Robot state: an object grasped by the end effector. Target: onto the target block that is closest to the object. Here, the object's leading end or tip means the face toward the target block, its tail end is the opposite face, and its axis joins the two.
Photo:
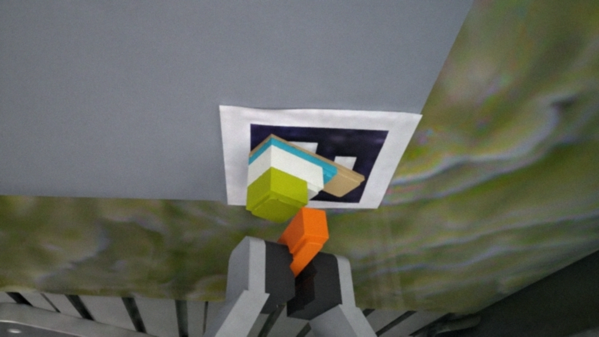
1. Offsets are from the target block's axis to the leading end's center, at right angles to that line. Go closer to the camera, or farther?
Farther.
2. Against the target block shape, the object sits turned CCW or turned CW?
CCW
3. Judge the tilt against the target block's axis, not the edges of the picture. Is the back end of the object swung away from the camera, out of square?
No
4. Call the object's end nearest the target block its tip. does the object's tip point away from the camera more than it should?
yes
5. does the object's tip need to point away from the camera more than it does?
no
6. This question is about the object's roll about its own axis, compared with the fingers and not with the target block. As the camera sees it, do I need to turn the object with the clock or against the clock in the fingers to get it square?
with
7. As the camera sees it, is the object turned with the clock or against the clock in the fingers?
against
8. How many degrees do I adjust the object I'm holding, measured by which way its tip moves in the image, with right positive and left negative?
3°
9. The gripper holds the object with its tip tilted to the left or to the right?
The tip is tilted to the left.
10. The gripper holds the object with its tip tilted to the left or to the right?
The tip is tilted to the left.
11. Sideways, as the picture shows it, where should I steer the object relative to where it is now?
Further left
